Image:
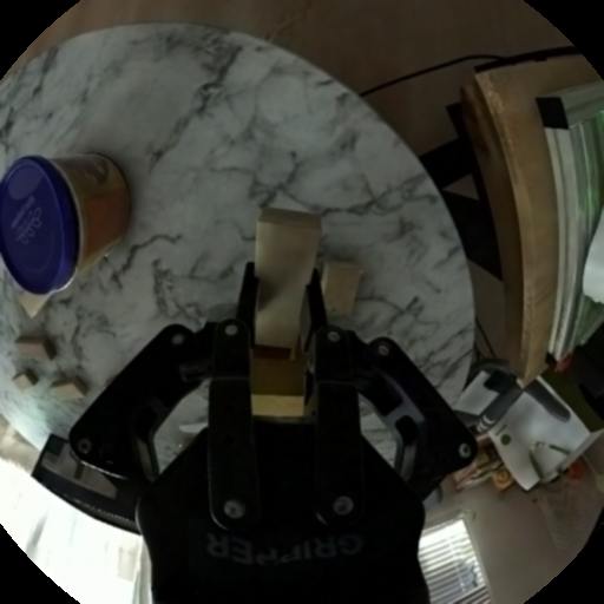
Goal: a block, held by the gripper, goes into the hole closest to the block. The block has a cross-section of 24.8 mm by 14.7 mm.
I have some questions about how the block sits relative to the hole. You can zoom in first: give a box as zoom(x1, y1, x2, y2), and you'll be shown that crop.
zoom(150, 160, 390, 400)
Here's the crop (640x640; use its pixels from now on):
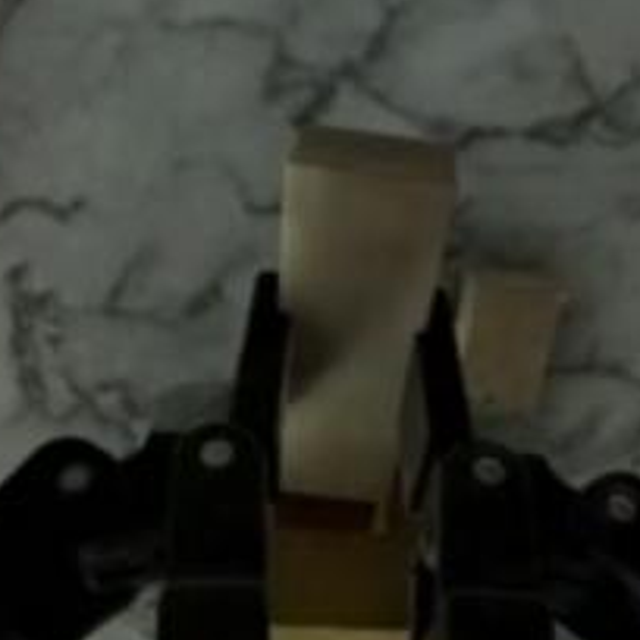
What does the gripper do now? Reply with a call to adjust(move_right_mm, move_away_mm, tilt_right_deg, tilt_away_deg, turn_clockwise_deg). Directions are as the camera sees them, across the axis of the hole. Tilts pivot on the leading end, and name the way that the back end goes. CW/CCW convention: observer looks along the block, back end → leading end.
adjust(-0.2, -3.0, 1, -3, -5)
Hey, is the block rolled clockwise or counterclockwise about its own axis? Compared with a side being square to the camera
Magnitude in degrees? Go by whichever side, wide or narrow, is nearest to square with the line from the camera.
0.5 degrees clockwise
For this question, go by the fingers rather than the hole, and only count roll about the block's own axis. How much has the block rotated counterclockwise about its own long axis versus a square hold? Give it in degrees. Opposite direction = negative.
-5.3
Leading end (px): (333, 472)
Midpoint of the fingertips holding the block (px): (346, 316)
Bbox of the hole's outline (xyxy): [269, 468, 387, 532]
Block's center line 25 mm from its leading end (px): (343, 391)
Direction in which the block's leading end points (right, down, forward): [-0.15, 0.72, 0.68]
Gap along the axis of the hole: 6.7 mm
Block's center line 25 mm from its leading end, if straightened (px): (344, 395)
